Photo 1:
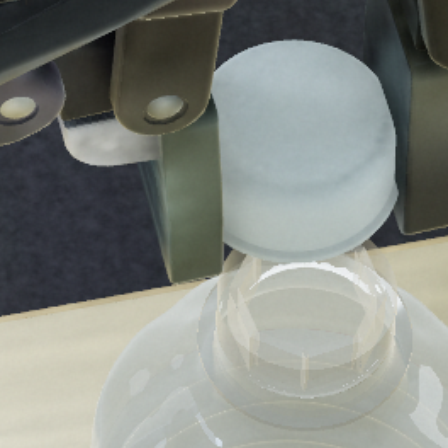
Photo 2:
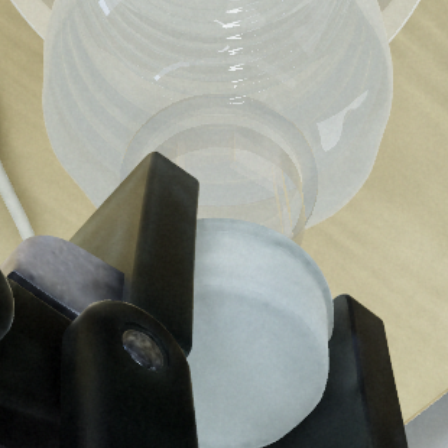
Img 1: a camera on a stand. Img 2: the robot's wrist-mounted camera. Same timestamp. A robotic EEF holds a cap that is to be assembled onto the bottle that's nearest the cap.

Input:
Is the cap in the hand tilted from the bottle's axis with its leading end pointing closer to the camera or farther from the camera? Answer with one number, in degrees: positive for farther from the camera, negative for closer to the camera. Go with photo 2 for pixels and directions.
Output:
-1
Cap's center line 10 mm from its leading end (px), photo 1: (294, 129)
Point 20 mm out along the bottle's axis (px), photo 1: (312, 209)

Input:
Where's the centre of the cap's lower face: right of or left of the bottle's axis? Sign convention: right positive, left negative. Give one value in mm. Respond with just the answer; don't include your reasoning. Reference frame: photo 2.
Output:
-0.3
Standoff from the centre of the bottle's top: 26.4 mm

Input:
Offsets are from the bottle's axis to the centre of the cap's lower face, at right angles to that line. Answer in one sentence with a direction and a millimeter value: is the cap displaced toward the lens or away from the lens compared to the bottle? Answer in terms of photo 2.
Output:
It is displaced 3.1 mm toward the lens.
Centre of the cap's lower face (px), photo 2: (218, 314)
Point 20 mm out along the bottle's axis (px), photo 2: (220, 304)
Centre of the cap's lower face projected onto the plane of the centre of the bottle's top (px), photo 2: (217, 206)
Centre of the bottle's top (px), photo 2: (219, 225)
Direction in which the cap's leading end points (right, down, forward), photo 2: [0.01, -0.58, 0.82]

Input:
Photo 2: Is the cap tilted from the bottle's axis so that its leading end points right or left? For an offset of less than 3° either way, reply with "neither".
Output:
neither
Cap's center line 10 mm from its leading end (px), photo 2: (216, 364)
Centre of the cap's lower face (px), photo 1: (292, 171)
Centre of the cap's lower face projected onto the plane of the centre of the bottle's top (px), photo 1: (287, 282)
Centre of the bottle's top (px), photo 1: (307, 291)
